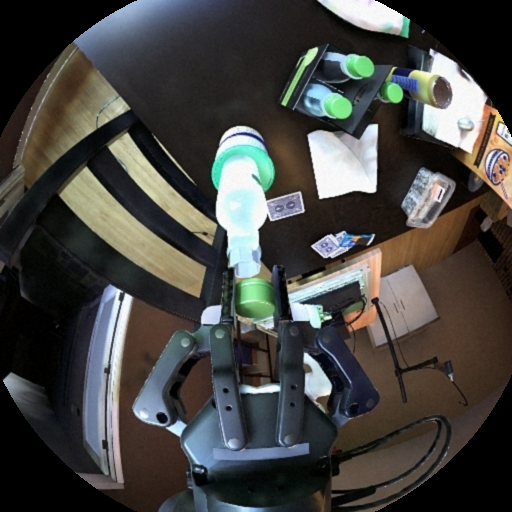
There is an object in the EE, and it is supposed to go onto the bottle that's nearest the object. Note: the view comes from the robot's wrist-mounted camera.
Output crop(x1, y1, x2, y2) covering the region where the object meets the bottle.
crop(210, 230, 310, 330)
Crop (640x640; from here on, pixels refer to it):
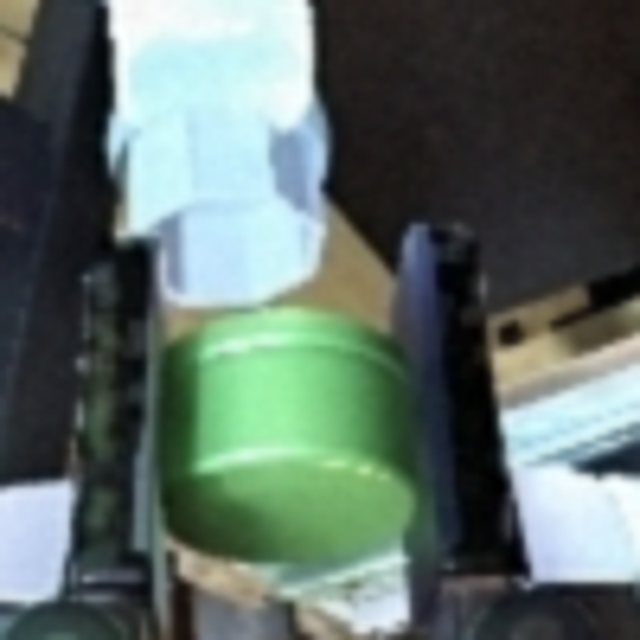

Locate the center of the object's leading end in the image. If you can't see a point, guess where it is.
(282, 380)

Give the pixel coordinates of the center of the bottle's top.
(225, 251)

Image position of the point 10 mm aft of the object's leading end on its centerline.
(285, 464)

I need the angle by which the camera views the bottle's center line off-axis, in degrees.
54

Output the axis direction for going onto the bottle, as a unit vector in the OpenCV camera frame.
[-0.09, -0.77, 0.64]

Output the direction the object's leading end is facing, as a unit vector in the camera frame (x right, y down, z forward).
[-0.03, -0.76, 0.65]

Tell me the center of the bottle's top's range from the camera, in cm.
13.5 cm

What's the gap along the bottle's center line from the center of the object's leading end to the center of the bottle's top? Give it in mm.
13.8 mm

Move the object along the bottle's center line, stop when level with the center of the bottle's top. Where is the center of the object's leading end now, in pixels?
(272, 273)

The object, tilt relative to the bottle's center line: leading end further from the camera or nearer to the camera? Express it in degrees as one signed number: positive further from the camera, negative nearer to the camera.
1

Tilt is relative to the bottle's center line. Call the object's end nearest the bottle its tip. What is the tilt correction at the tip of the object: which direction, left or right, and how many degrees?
Left, 3°

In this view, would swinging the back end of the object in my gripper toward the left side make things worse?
Yes

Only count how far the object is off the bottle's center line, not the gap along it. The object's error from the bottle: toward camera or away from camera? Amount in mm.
Away from camera, 4.9 mm.
